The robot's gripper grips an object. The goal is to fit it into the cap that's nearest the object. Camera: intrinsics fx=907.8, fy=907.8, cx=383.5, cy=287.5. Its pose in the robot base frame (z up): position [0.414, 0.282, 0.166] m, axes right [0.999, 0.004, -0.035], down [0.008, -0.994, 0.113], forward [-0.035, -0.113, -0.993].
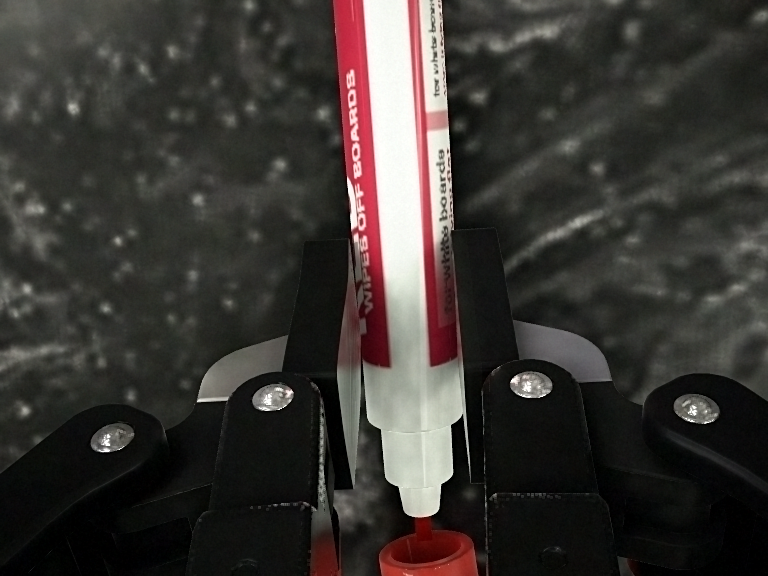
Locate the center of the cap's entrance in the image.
(425, 548)

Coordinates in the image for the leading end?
(423, 537)

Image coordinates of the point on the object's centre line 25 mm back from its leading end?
(414, 406)

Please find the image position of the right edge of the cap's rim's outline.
(461, 542)

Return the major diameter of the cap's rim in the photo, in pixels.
71 px

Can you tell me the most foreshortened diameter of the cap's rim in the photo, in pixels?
28 px

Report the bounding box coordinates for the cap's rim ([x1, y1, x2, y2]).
[390, 534, 461, 563]

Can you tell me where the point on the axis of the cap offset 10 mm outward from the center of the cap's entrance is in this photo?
(417, 494)

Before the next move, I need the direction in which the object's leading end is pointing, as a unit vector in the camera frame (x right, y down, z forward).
[0.07, 0.97, 0.22]

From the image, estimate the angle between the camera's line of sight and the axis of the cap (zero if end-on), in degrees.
68 degrees

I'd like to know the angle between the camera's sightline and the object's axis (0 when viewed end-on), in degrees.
62 degrees

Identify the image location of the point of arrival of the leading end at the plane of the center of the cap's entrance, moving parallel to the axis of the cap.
(424, 544)

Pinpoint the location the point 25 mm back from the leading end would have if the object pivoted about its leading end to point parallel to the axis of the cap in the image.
(402, 402)

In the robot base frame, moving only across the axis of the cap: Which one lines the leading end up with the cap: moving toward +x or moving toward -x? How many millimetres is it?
+x, 0.1 mm

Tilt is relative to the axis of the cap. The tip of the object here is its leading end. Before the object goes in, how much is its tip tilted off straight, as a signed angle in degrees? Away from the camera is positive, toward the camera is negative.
+7°

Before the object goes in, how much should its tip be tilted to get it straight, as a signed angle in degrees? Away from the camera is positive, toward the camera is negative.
-7°

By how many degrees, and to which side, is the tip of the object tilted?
5° to the left

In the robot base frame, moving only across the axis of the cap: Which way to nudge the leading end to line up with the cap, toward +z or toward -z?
+z

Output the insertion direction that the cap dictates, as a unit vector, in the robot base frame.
[0.16, -0.99, 0.01]

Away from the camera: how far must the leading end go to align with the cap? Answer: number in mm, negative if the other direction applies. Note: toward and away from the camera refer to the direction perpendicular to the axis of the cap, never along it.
-1.6

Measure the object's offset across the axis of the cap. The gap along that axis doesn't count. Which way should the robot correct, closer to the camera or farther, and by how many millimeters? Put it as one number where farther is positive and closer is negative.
-1.6 mm

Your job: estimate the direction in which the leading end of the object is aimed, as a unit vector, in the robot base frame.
[0.07, -0.99, -0.12]

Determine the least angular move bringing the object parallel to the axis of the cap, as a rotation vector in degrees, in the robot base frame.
[-7, -1, 5]

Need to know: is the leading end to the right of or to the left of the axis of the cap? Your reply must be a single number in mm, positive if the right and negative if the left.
0.0

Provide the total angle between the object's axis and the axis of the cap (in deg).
9 degrees
